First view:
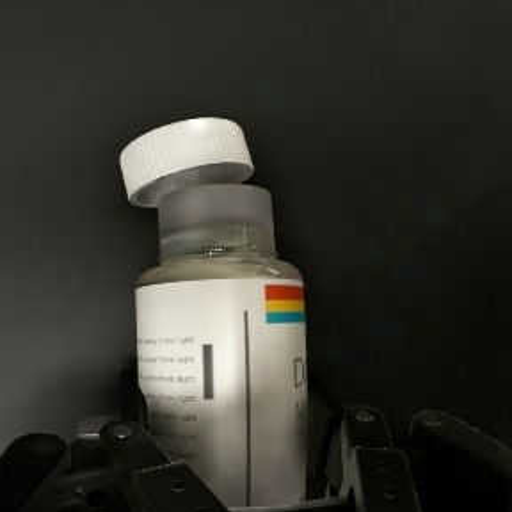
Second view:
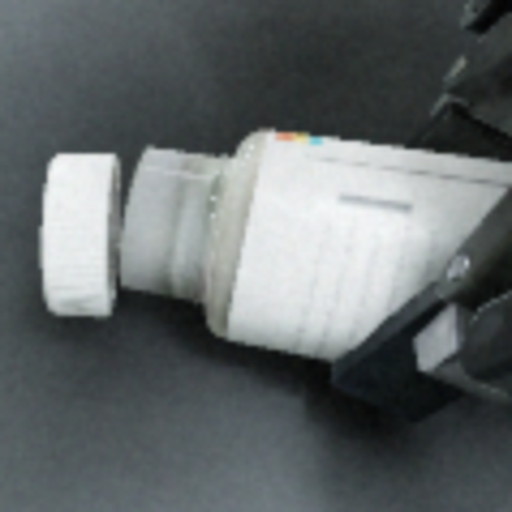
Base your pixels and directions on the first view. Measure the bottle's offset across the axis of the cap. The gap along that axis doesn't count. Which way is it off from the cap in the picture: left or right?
Right
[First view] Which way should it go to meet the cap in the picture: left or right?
Left
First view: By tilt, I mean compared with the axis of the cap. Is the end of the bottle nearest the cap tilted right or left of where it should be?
right
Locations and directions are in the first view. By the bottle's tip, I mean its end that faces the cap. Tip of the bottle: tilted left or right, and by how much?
Right by 11°
